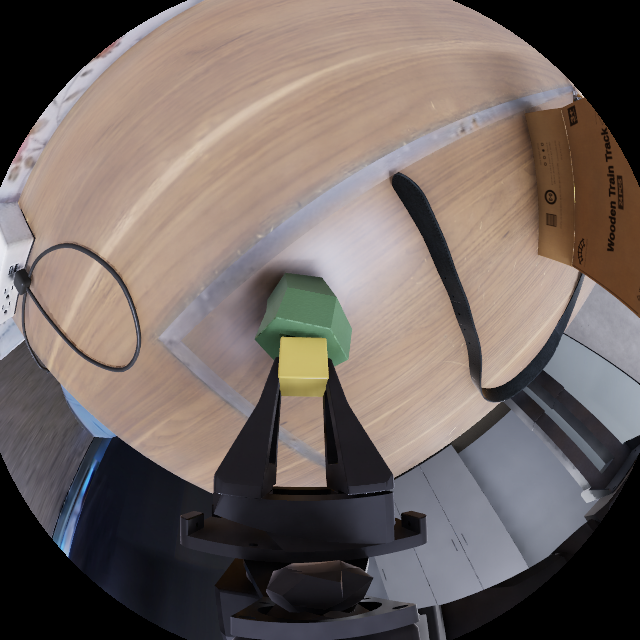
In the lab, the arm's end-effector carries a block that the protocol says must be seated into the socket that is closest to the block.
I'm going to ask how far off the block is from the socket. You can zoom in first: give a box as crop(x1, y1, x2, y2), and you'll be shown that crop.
crop(240, 290, 350, 400)
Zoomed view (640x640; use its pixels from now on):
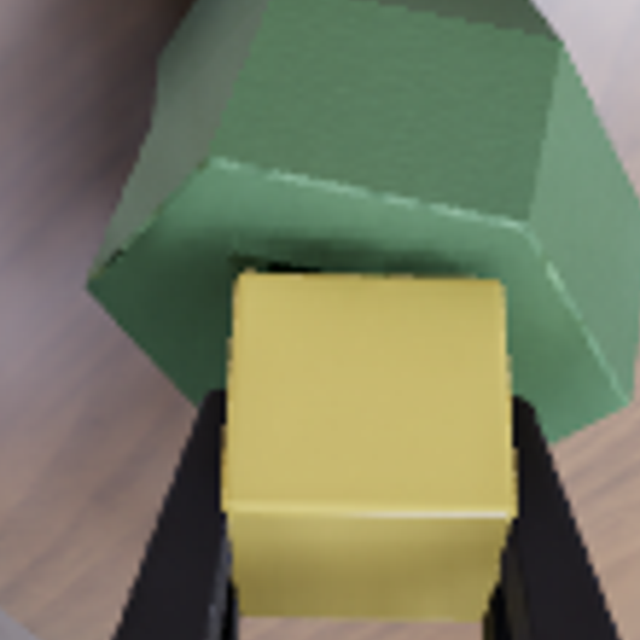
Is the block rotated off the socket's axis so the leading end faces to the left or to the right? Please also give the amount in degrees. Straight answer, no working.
Left, 12 degrees
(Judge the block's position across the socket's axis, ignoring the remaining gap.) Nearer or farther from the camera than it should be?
nearer
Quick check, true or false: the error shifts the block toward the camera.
True
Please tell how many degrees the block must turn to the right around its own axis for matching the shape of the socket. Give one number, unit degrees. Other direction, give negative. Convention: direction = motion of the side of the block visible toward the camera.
1
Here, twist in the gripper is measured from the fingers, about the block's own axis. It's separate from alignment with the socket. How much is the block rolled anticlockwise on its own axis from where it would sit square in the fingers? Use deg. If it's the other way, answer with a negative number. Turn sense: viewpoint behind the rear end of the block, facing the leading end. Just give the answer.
0
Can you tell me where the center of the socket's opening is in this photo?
x=351, y=350
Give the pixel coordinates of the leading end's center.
x=366, y=344
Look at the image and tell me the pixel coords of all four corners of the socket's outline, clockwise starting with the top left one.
x=229, y=251, x=487, y=306, x=458, y=436, x=235, y=387
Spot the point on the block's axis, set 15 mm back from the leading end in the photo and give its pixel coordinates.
x=365, y=469
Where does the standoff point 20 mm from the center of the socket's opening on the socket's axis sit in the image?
x=309, y=505
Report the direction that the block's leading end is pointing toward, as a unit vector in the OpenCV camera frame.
[-0.04, -0.77, 0.64]
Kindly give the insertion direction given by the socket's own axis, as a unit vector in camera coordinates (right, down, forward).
[0.17, -0.74, 0.65]
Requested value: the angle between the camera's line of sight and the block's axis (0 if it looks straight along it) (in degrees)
57 degrees
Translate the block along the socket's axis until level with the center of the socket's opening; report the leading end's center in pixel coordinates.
x=373, y=316
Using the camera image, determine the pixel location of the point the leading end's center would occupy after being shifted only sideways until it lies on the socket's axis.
x=343, y=378
